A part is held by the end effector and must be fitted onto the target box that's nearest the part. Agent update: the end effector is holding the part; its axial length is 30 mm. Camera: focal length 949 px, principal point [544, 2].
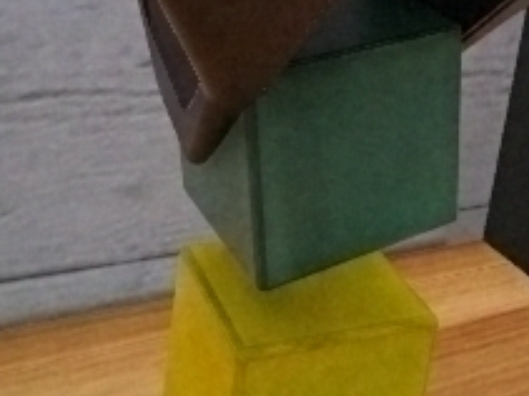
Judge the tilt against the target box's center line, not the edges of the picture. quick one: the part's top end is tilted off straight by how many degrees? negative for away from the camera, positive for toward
+8°
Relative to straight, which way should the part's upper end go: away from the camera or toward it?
Its upper end should go away from the camera.
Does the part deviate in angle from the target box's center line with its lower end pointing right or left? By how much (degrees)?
Right, 9°
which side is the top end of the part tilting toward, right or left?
left
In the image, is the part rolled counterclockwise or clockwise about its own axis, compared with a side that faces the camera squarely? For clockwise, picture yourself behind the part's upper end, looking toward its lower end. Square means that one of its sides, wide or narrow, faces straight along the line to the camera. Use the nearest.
Counterclockwise
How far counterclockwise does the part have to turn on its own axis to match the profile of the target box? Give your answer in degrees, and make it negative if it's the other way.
-5
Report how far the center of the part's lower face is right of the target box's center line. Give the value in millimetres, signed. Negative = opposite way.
-0.1
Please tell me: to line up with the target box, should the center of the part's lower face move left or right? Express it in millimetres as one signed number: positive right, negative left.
0.1
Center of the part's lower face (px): [319, 207]
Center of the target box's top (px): [309, 278]
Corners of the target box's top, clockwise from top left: [181, 241], [361, 222], [443, 317], [239, 353]
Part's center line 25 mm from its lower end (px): [313, 45]
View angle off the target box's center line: 60°
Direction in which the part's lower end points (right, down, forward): [-0.05, 0.93, 0.36]
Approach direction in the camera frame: [-0.19, 0.96, 0.20]
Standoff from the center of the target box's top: 11.3 mm
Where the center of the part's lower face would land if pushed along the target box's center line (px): [308, 279]
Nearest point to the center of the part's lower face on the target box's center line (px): [320, 206]
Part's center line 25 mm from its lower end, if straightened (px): [344, 38]
